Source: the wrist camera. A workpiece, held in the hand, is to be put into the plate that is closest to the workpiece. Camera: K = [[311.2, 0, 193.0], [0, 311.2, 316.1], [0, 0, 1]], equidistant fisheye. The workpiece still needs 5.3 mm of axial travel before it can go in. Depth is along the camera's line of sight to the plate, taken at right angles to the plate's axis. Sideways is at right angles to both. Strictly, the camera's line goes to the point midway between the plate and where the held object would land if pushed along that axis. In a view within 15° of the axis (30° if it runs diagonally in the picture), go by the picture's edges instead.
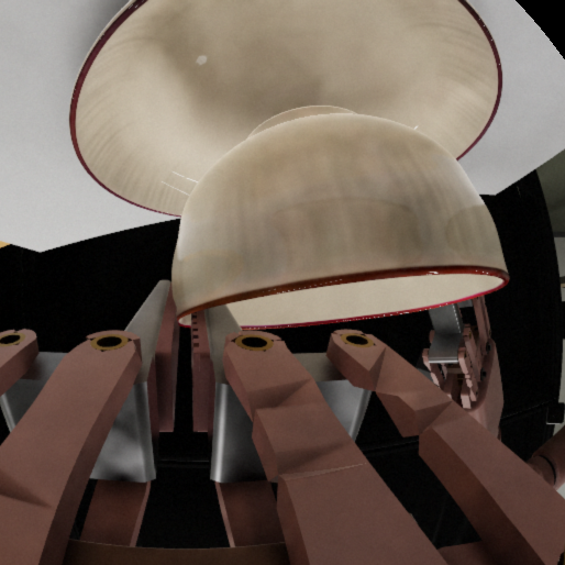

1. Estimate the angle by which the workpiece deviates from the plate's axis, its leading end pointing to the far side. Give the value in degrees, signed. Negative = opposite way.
5
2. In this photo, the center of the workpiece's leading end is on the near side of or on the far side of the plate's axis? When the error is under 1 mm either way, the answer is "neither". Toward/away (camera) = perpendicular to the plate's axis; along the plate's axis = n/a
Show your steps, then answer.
Leading end at (309, 151), plate at (301, 146)
Gap along the axis ≈ 5.3 mm
Pushed straight in, it lands at (306, 140)
Its miss has a component of 5.1 px to the near side
Scale that way ≈ 1.21 px/mm
Offset = 5.1 / 1.21 = 4.2 mm
So: near side
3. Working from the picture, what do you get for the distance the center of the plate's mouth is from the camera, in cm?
14.0 cm
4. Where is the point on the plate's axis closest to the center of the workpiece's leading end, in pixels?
(304, 157)
